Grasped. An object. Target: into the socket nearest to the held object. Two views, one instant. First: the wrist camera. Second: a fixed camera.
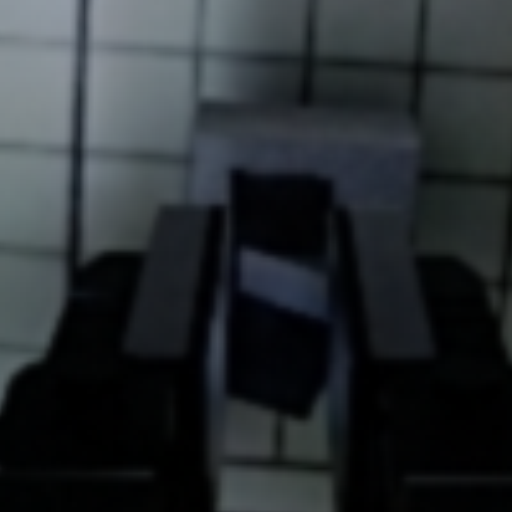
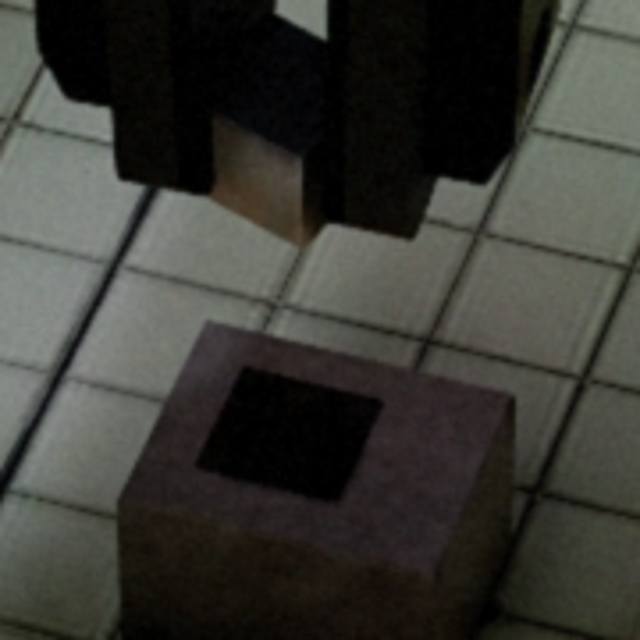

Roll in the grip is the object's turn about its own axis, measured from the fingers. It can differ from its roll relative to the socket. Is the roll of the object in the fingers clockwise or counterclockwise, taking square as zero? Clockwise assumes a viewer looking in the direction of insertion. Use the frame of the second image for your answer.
Clockwise

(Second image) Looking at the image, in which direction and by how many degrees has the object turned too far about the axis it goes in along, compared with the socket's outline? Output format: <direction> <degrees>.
clockwise 16.8
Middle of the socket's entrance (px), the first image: [279, 223]
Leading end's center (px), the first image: [273, 310]
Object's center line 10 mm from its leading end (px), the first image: [273, 355]
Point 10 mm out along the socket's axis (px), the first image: [278, 249]
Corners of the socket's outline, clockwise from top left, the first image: [231, 170], [335, 177], [327, 274], [224, 267]
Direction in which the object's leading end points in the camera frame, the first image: [0.01, -0.28, 0.96]
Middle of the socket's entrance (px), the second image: [289, 434]
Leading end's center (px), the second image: [286, 175]
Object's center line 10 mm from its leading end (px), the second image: [284, 88]
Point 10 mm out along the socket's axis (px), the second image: [289, 347]
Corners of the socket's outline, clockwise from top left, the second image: [242, 365], [385, 400], [337, 503], [193, 467]
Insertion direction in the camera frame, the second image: [-0.01, 0.69, 0.73]
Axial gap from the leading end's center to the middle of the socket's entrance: 29 mm
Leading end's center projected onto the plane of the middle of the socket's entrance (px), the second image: [287, 436]
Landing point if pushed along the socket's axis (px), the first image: [278, 225]
